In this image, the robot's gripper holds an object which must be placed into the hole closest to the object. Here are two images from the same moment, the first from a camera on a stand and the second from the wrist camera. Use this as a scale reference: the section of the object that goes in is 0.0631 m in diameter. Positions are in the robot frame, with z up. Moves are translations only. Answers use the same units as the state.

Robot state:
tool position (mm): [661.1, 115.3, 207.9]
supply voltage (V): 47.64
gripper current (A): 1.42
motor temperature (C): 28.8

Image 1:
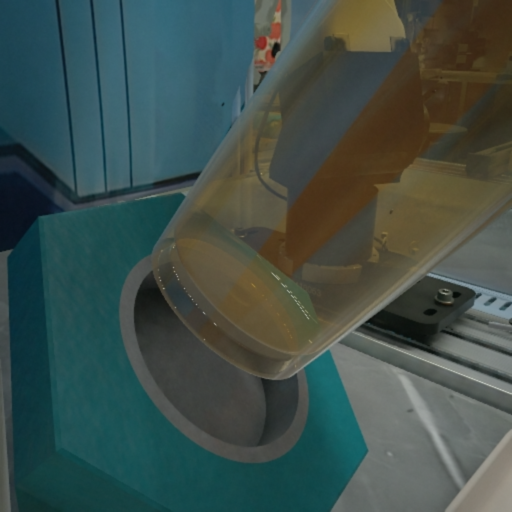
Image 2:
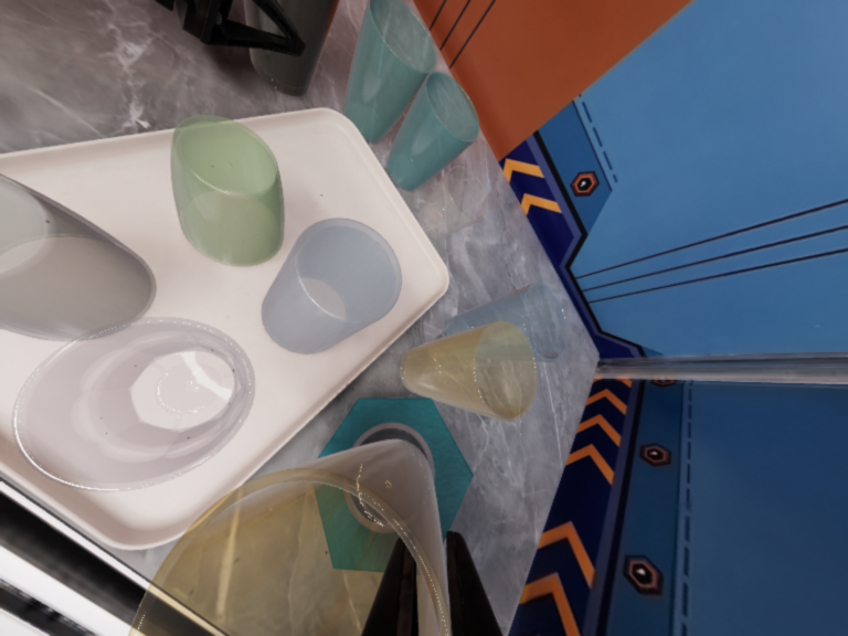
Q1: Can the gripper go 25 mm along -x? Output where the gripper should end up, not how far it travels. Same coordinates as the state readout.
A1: [636.1, 115.3, 207.9]
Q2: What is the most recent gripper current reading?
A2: 1.42 A
